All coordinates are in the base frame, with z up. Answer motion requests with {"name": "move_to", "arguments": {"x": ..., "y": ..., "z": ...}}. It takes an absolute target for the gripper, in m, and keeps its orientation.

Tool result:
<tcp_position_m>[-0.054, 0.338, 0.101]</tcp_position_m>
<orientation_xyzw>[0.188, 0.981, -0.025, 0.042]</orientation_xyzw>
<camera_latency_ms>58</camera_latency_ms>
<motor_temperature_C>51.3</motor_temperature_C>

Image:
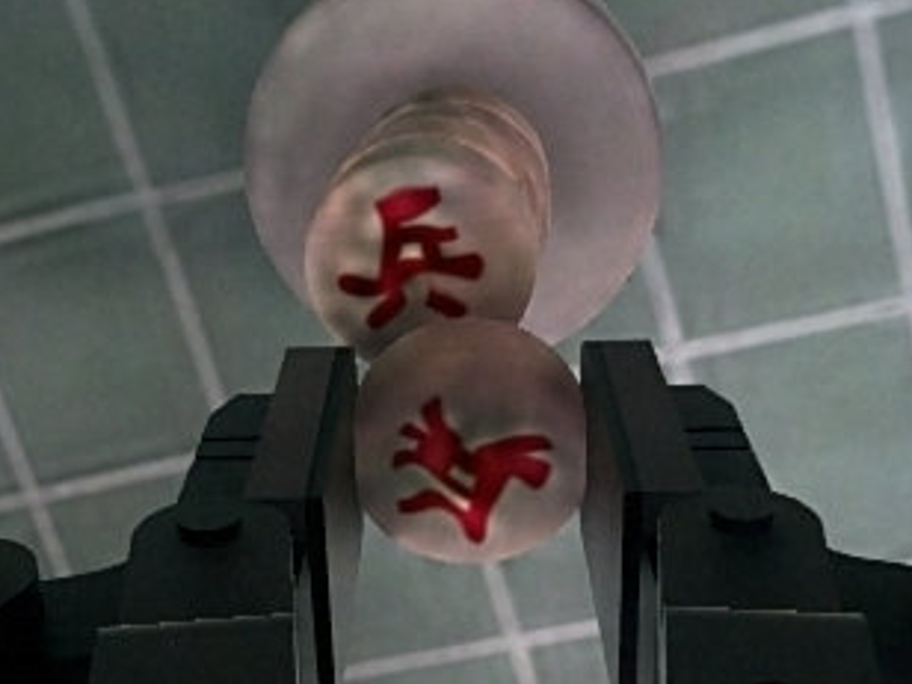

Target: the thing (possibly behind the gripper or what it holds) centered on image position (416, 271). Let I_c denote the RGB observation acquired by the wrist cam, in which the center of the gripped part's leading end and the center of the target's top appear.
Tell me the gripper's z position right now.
0.101 m

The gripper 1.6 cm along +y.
{"name": "move_to", "arguments": {"x": -0.054, "y": 0.354, "z": 0.101}}

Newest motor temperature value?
51.3 C
